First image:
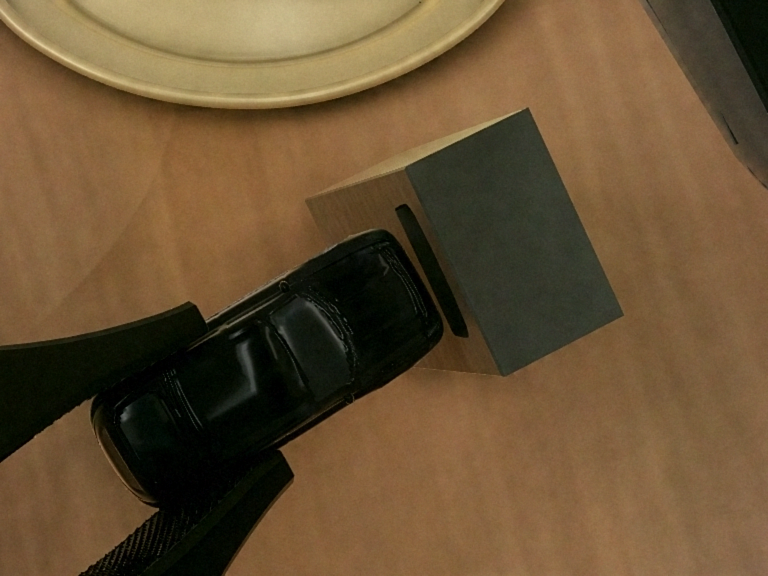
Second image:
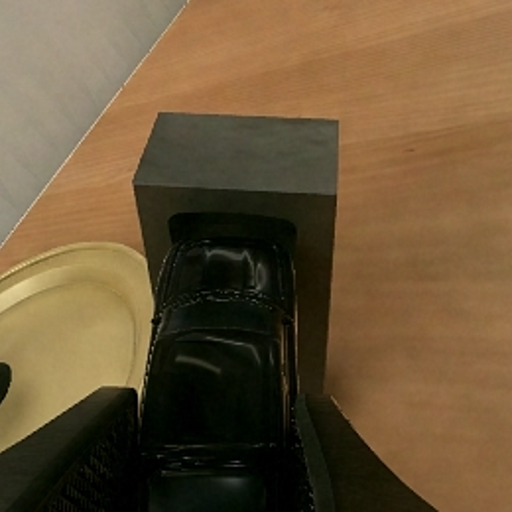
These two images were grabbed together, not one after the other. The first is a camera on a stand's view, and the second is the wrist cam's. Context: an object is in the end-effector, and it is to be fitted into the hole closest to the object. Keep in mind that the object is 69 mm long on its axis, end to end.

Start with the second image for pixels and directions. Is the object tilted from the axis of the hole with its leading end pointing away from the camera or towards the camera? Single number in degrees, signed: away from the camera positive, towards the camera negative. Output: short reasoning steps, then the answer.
Leading end at (230, 242)
50 mm back along its center line: (216, 480)
If it were straight, that would be at (187, 464)
The difference has a component of 14.1 px away from the camera
At about 3.0 px/mm, that's 14.1 / 3.0 = 4.7 mm
Its back end leans asin(4.7 / 50) = 5° that way, so its leading end points towards the camera
So: -5
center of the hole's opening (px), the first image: (432, 271)
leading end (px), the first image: (420, 276)
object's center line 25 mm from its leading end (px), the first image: (308, 343)
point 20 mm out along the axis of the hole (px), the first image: (341, 316)
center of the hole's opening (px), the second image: (232, 235)
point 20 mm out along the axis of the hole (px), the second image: (219, 306)
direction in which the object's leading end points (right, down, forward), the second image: [0.00, -0.70, 0.71]
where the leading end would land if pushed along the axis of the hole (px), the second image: (231, 233)
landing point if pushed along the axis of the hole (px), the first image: (433, 270)
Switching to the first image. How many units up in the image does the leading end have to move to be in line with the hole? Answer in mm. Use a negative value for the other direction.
-0.1
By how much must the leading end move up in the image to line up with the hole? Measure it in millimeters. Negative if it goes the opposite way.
-0.1
